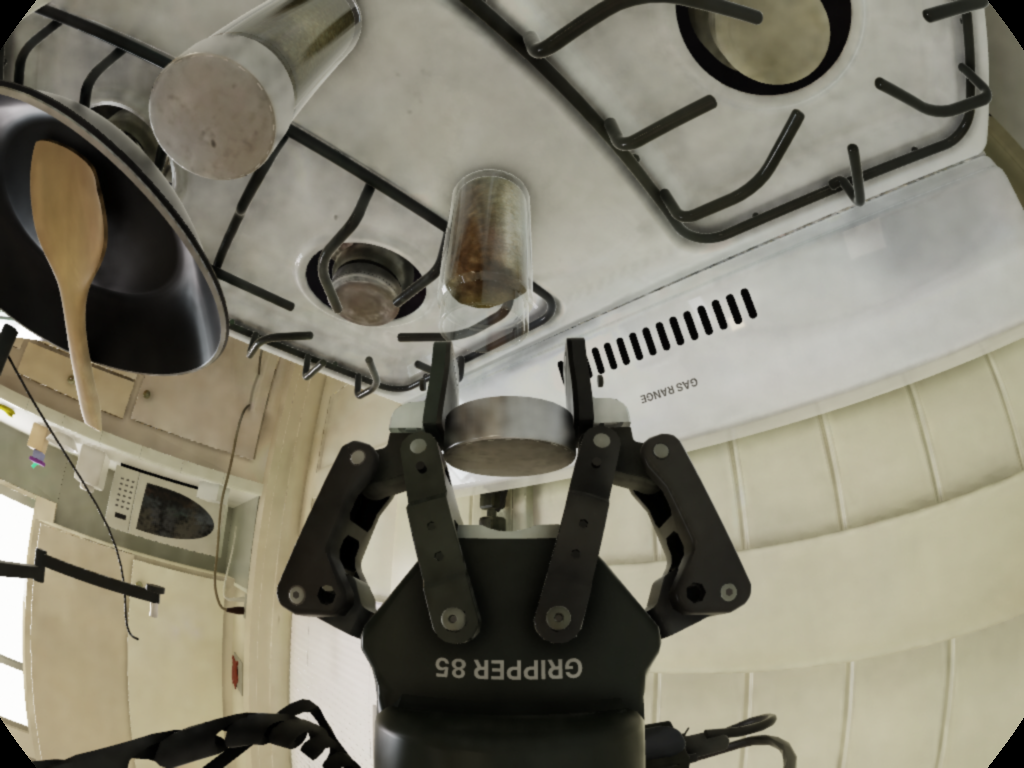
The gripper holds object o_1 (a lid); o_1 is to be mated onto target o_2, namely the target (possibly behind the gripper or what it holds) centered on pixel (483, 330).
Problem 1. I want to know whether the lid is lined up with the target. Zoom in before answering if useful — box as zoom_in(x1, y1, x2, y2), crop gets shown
zoom_in(370, 180, 680, 490)
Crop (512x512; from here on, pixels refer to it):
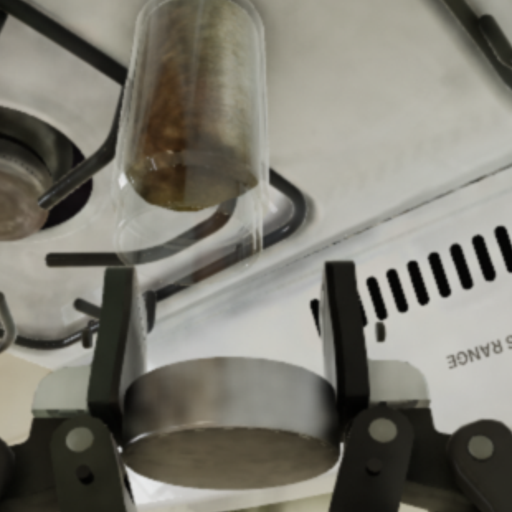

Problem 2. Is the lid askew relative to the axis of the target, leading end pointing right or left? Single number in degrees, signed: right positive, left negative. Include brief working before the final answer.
Leading end at (230, 400)
10 mm back along its center line: (230, 445)
If it were straight, that would be at (230, 446)
The difference has a component of 0.4 px right
At about 4.87 px/mm, that's 0.4 / 4.87 = 0.1 mm
Its rear end leans asin(0.1 / 10) = 1° that way, so its leading end points left
So: -1

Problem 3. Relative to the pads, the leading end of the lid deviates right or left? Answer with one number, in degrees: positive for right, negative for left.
0

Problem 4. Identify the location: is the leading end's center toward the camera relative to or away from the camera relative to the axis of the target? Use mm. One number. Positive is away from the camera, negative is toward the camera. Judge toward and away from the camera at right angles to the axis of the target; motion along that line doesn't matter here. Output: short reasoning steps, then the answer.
Leading end at (230, 400), target at (187, 248)
Gap along the axis ≈ 47.2 mm
Pushed straight on, it lands at (232, 217)
Its miss has a component of 31.3 px toward the camera
Scale that way ≈ 2.27 px/mm
Offset = 31.3 / 2.27 = 13.8 mm
So: -13.8
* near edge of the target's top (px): (186, 202)
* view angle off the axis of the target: 57 degrees
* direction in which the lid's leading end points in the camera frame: [0.00, -0.89, 0.46]
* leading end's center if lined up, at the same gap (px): (180, 421)
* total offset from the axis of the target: 17.6 mm
